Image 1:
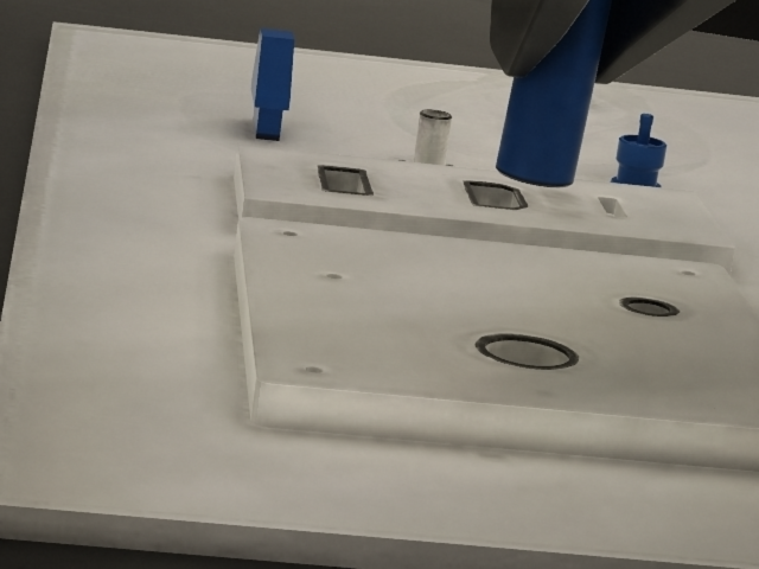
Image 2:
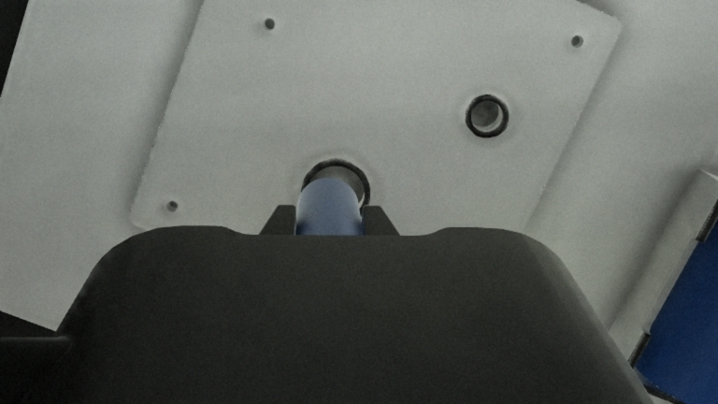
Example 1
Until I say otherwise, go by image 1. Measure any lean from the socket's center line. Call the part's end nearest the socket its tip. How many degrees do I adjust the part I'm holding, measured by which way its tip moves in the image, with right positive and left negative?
3°
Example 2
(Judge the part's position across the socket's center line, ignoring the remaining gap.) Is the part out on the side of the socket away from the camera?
Yes
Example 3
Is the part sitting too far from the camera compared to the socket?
Yes
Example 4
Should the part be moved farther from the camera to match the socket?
No
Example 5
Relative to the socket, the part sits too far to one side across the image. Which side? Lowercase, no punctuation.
left
